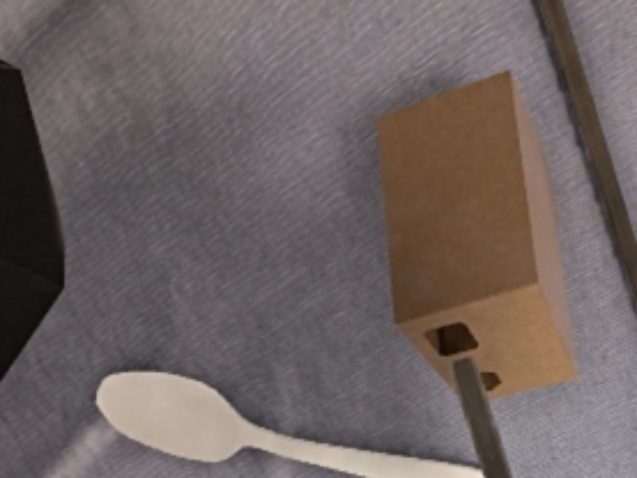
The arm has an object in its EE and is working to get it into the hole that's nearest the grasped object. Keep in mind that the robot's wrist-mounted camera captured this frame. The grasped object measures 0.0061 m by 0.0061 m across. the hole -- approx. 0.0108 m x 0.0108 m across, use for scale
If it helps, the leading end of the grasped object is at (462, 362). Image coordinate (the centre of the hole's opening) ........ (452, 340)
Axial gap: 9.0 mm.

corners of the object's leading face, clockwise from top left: (447, 359), (470, 352), (476, 366), (454, 373)
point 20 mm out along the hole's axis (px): (459, 415)
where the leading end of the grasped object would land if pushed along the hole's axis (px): (458, 328)

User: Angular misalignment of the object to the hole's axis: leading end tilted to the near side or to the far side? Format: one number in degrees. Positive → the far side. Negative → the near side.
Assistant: 2

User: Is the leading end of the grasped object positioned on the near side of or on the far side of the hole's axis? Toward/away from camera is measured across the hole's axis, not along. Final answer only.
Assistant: near side

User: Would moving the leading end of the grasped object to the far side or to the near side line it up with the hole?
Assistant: far side

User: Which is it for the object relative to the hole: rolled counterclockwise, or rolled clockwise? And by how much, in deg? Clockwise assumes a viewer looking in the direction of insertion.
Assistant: Hard to tell from this view: probably between 30 deg clockwise and 4 deg counterclockwise. A closer look or another angle would help.

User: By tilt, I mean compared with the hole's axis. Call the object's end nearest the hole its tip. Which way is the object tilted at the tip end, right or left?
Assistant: Left

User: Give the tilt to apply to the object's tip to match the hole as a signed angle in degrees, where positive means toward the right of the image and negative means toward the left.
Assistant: +10°

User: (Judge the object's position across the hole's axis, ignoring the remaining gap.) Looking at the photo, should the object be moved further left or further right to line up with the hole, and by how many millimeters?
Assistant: Further left, 1.9 mm
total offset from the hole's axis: 4.5 mm
